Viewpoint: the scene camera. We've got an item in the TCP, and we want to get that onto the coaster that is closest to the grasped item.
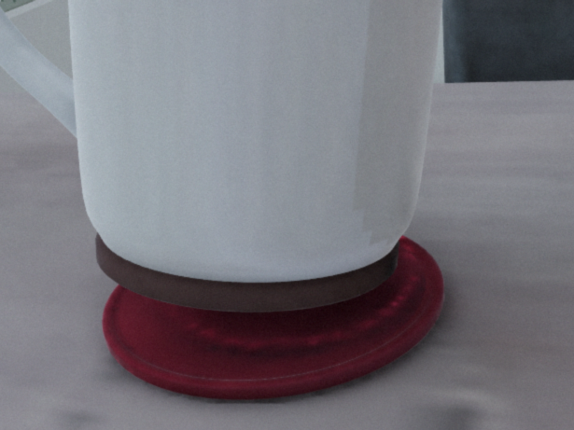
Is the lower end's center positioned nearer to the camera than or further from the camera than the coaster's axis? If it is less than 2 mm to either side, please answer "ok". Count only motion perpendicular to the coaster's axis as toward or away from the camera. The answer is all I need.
ok
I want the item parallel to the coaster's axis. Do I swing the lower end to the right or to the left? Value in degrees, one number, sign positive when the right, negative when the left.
8.9
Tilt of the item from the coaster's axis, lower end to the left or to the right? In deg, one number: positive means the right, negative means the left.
-8.9
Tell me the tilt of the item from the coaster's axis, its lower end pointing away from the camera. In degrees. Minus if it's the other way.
-5.6
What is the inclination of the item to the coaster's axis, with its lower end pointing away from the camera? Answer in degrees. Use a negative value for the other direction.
-5.6
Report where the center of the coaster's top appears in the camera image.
(269, 287)
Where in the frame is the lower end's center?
(246, 253)
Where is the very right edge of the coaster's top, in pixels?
(440, 262)
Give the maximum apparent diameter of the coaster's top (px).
346 px
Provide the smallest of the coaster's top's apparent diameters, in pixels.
164 px
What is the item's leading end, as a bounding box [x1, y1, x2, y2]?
[97, 210, 396, 314]
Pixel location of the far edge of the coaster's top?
(258, 219)
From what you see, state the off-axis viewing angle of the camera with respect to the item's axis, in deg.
70.1°
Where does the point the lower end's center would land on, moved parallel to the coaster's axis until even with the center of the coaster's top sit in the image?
(252, 290)
